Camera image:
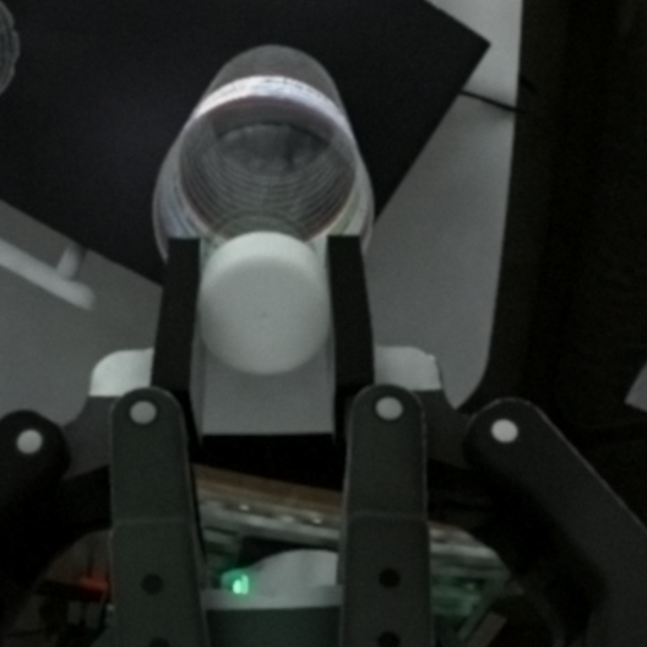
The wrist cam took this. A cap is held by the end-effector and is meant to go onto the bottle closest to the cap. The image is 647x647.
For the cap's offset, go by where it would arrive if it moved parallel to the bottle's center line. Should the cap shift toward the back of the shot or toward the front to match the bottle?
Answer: Toward the back
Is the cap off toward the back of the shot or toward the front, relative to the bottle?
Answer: Toward the front
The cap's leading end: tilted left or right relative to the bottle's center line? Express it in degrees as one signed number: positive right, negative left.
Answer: 0
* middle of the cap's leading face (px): (265, 294)
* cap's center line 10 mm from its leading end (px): (264, 316)
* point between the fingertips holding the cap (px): (265, 271)
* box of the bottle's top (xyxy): [197, 209, 317, 319]
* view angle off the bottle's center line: 25°
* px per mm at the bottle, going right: 4.3
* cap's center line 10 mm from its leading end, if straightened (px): (264, 317)
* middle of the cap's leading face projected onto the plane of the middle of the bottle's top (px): (266, 260)
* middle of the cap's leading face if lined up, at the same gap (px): (254, 301)
